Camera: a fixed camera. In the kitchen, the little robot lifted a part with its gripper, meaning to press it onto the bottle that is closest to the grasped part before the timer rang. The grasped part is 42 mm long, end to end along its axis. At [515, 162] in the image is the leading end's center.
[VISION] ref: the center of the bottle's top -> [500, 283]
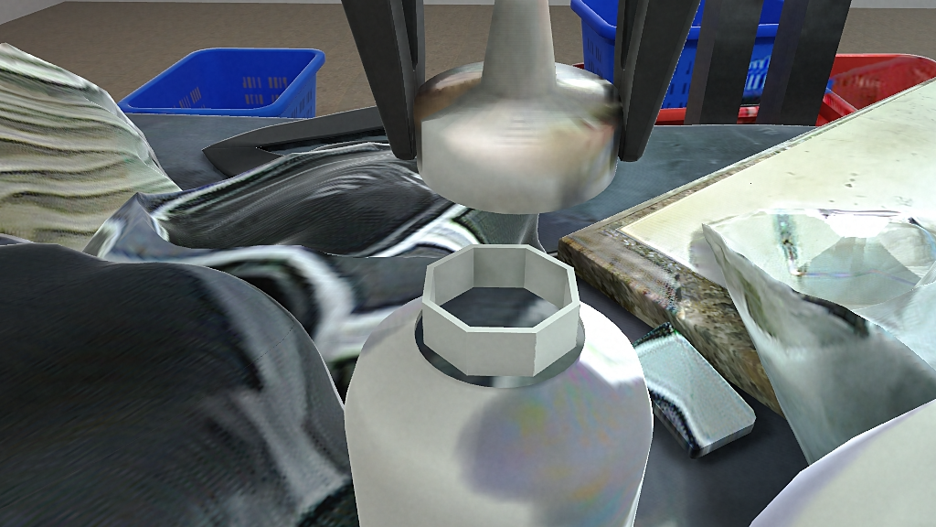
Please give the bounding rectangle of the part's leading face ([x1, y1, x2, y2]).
[417, 118, 615, 218]
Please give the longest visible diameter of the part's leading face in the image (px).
199
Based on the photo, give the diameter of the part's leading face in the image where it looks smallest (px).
99
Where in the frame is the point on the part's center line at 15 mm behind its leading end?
[518, 86]
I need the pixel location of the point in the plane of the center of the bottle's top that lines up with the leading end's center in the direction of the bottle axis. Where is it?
[512, 256]
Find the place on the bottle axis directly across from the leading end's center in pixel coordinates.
[502, 185]
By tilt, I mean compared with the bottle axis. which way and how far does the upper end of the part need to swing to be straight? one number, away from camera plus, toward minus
+5°
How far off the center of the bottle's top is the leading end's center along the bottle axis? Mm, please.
20.9 mm
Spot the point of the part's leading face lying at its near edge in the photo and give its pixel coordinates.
[515, 218]
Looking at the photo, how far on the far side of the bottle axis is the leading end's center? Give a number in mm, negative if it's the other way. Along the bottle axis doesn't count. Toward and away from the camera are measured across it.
9.9
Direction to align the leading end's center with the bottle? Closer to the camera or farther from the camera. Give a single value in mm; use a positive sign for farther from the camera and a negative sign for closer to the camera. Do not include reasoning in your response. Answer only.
-9.9
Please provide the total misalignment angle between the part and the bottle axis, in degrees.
5
